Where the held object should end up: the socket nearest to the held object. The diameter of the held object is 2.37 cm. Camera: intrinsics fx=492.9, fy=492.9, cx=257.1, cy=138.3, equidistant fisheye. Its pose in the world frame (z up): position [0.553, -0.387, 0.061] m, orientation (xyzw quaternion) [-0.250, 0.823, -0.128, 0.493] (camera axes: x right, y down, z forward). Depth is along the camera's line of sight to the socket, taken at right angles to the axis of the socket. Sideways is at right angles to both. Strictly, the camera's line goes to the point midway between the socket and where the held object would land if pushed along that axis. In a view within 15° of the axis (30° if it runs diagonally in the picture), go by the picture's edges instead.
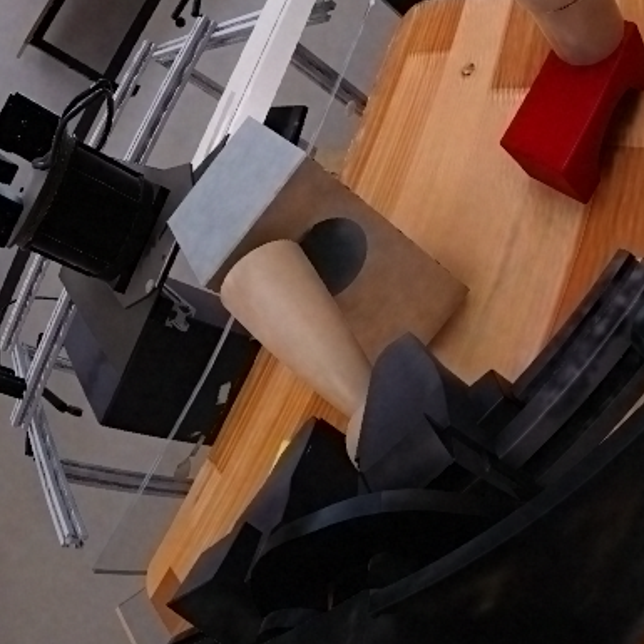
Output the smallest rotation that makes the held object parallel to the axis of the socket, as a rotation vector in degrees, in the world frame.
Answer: [0, 16, 6]

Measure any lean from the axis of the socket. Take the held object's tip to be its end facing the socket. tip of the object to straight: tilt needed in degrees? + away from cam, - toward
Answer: +16.9°

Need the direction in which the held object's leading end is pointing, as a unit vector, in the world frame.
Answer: [0.96, -0.11, 0.27]

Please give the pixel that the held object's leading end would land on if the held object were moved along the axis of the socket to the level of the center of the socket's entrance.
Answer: (249, 260)

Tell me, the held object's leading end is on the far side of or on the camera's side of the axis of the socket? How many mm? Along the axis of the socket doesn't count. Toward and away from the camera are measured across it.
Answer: Camera's side, 19.1 mm

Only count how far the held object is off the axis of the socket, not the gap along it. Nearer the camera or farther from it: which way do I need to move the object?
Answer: Farther from it.

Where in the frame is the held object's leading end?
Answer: (262, 277)

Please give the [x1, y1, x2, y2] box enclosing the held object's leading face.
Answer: [219, 239, 302, 310]

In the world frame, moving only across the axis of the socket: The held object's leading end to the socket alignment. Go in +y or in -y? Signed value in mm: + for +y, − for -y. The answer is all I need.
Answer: -8.4

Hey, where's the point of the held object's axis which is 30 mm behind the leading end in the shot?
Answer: (335, 367)

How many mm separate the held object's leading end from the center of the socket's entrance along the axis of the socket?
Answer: 8.6 mm

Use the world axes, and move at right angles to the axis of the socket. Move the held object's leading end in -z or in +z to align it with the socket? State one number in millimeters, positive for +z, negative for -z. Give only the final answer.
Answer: -22.9

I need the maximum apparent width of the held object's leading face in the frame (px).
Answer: 96 px

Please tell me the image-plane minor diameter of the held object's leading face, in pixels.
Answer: 51 px

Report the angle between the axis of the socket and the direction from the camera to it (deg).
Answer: 44.2°

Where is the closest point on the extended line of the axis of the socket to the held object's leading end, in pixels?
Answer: (342, 276)

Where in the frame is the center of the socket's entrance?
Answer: (326, 261)

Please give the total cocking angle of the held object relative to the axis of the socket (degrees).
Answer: 17.0°
